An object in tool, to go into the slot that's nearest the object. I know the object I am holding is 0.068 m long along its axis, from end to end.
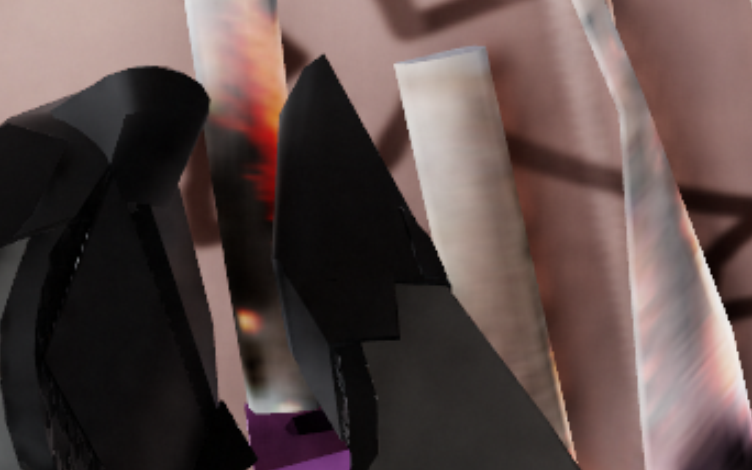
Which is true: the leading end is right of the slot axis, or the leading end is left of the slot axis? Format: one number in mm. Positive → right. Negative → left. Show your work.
Leading end at (286, 407), slot at (326, 419)
Gap along the axis ≈ 1.8 mm
Pushed straight in, it lands at (290, 418)
Its miss has a component of 33.6 px left
Scale that way ≈ 8.8 px/mm
Offset = 33.6 / 8.8 = 3.8 mm
=> -3.8
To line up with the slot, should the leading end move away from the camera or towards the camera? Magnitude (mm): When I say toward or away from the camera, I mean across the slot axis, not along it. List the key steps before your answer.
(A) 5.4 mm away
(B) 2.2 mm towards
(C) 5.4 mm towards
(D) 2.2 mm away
Leading end at (286, 407), slot at (326, 419)
Gap along the axis ≈ 1.8 mm
Pushed straight in, it lands at (290, 418)
Its miss has a component of 13.8 px away from the camera
Scale that way ≈ 6.39 px/mm
Offset = 13.8 / 6.39 = 2.2 mm
=> B
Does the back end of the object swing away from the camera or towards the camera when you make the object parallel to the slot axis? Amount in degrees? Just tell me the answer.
Towards, 3 deg
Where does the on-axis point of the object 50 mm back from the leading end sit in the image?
(239, 14)
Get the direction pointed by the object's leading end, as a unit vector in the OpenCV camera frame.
[0.08, 0.80, 0.60]
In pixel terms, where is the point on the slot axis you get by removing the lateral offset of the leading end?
(323, 408)
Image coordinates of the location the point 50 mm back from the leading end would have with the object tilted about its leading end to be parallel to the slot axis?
(149, 52)
